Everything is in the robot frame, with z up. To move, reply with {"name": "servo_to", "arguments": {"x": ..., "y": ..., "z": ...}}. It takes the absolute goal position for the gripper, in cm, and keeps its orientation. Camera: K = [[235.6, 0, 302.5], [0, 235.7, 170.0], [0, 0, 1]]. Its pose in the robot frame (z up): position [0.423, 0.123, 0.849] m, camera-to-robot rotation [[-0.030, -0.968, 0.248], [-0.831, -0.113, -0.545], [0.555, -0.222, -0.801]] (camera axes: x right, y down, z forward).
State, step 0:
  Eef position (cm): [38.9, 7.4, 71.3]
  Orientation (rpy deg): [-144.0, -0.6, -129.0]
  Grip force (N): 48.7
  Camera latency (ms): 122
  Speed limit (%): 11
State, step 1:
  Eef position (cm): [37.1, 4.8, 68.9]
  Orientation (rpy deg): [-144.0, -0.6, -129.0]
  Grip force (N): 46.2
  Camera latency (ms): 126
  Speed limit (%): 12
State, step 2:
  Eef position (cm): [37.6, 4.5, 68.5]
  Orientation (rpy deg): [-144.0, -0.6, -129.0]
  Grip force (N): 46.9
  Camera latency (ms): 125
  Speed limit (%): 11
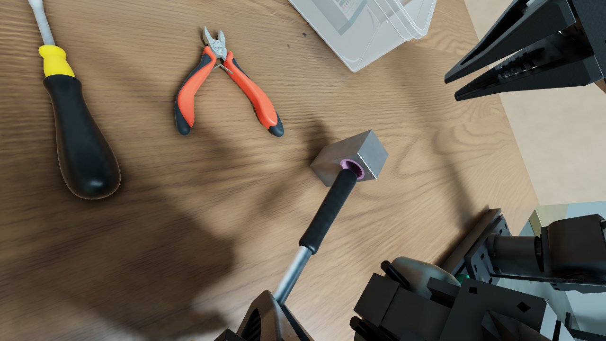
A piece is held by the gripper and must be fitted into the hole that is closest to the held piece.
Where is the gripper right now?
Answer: [37.6, 4.5, 68.5]

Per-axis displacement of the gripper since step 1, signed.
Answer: [0.5, -0.3, -0.4]
